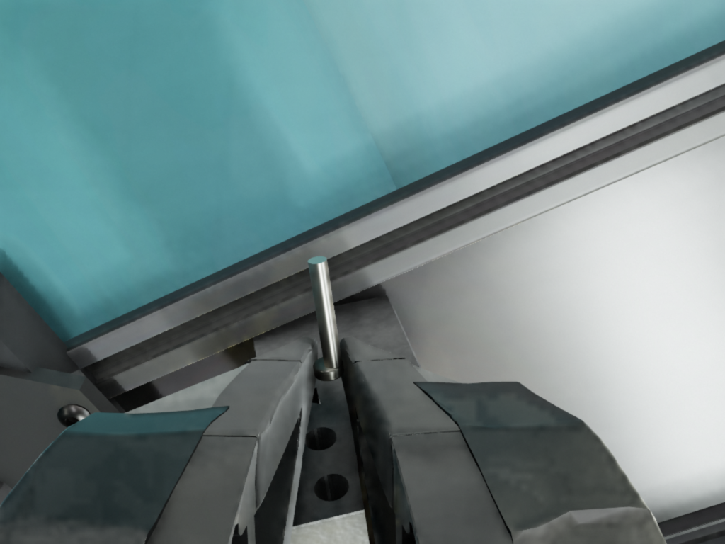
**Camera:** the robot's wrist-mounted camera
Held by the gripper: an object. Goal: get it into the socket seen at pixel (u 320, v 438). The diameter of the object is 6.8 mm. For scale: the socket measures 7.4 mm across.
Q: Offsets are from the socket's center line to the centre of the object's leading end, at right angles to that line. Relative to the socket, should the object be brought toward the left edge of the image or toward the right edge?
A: It should be brought toward the left edge.

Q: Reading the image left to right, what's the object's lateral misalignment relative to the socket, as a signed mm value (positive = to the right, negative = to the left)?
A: +4 mm

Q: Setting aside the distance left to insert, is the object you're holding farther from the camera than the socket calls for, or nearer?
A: Farther

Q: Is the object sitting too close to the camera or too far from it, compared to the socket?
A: Too far

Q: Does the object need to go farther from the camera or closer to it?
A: Closer to the camera, by 5 mm.

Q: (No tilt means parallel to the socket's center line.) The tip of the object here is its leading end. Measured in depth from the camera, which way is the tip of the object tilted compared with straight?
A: Toward the camera

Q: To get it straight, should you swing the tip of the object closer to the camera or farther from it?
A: farther

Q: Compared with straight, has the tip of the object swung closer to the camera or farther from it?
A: closer
